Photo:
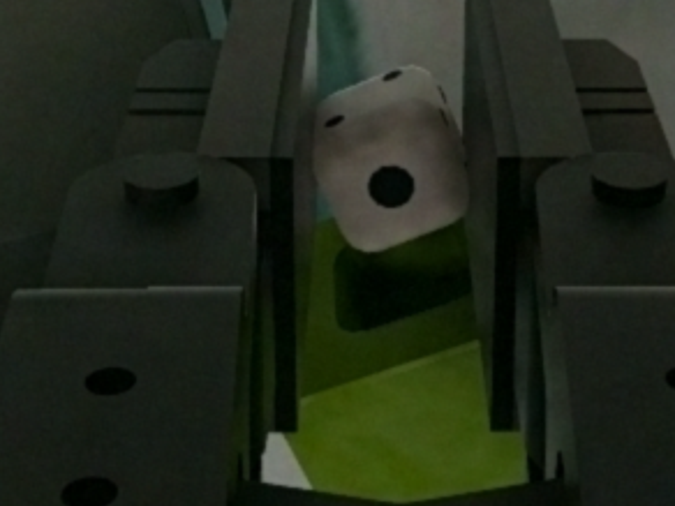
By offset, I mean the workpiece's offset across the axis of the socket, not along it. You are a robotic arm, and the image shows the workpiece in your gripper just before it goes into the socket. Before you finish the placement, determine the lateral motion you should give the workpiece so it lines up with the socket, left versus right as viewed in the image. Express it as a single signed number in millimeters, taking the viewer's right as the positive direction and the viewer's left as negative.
-2.9 mm

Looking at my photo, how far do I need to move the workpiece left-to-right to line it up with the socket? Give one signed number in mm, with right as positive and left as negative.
-2.9 mm

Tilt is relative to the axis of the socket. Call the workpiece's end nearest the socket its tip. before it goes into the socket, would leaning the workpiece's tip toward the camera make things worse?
yes

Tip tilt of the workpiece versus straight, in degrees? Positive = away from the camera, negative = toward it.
-10°

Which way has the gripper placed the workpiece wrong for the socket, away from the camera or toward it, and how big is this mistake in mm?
Toward the camera, 2.8 mm.

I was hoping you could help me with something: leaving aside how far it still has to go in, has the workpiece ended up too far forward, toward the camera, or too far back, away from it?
forward

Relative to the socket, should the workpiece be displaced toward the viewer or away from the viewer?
Away from the viewer
